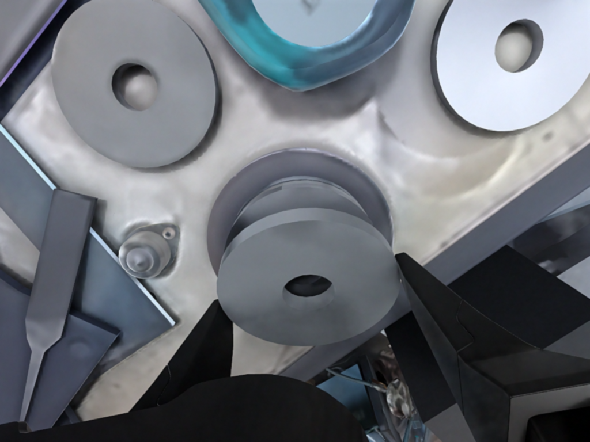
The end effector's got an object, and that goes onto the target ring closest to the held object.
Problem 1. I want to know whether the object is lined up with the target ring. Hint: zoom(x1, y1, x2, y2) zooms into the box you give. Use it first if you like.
zoom(210, 140, 490, 420)
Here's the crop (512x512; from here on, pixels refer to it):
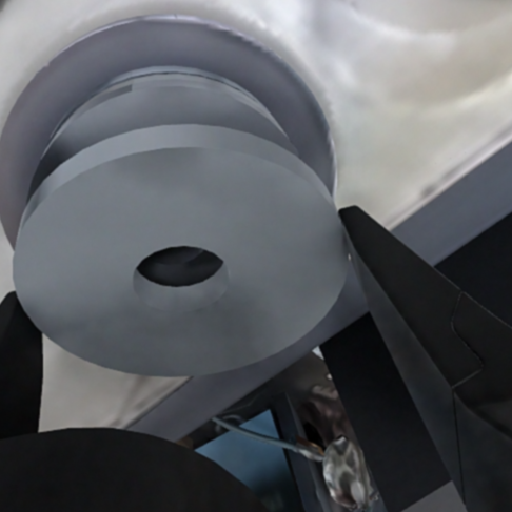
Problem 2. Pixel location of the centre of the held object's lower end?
(179, 255)
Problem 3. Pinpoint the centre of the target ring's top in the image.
(171, 227)
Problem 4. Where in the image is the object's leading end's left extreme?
(21, 268)
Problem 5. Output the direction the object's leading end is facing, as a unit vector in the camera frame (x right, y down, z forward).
[-0.03, -0.60, 0.80]
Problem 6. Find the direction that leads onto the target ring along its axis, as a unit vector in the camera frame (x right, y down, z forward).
[-0.01, -0.33, 0.94]
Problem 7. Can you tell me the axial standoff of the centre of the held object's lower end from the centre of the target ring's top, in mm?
15.1 mm
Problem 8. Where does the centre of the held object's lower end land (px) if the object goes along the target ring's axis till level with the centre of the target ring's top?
(176, 226)
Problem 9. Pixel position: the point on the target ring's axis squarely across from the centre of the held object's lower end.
(173, 256)
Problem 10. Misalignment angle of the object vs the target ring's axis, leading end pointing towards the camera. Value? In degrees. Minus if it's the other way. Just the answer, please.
17
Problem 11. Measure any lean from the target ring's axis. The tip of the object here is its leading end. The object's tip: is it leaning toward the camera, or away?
toward
